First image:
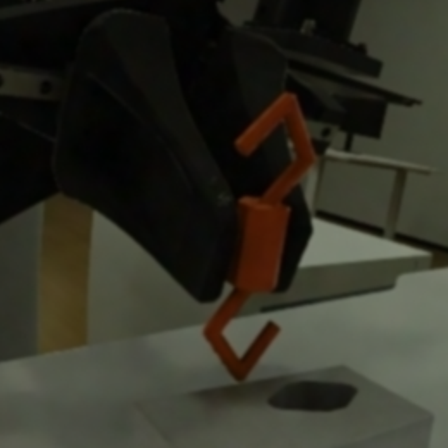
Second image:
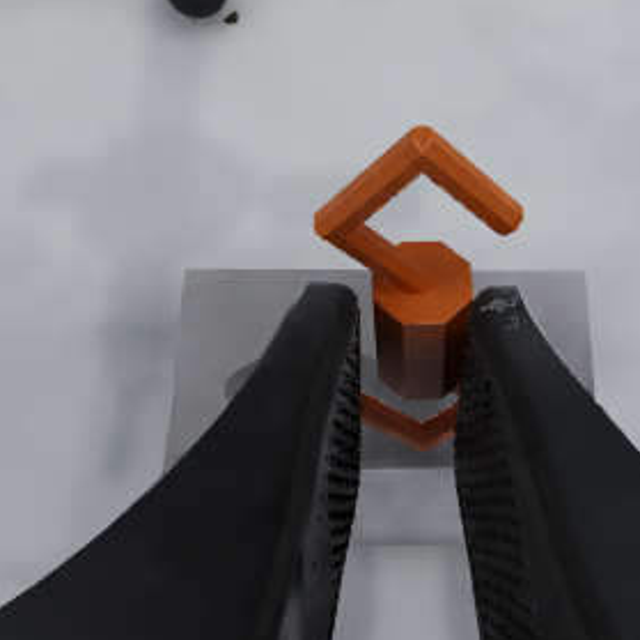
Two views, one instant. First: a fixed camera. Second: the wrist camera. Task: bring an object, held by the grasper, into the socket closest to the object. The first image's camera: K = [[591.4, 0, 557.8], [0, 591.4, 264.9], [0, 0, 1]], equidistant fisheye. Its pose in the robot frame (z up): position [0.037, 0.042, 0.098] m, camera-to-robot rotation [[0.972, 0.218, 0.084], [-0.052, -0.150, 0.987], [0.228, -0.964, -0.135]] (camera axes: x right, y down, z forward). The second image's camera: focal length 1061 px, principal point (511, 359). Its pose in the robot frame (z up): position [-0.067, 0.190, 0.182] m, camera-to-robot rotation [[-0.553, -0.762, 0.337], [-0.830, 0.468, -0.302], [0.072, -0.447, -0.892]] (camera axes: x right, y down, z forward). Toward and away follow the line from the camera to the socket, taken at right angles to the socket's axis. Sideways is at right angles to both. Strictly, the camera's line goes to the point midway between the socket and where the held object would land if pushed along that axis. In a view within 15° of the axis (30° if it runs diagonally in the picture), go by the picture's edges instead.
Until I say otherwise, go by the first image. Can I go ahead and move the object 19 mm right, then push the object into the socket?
Not yet. Swing the object's tail end 3 deg away from the camera, pivoting on its bottom. Then make that move, and slide it straight in.
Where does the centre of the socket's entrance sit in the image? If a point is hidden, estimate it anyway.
(314, 395)
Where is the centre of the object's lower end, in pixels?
(238, 380)
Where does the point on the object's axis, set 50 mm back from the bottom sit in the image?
(272, 164)
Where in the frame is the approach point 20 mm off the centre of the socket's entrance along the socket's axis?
(324, 316)
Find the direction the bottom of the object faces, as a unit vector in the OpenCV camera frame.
[-0.28, 0.95, 0.16]
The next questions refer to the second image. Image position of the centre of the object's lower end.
(422, 443)
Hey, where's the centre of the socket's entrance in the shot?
(315, 388)
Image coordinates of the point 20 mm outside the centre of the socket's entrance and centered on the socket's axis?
(301, 324)
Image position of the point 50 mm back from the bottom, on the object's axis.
(422, 234)
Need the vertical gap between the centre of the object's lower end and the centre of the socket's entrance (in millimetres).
2 mm
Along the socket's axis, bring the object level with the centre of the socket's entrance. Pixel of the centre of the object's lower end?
(422, 449)
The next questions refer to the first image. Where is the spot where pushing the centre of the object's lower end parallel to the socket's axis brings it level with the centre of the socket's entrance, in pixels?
(238, 389)
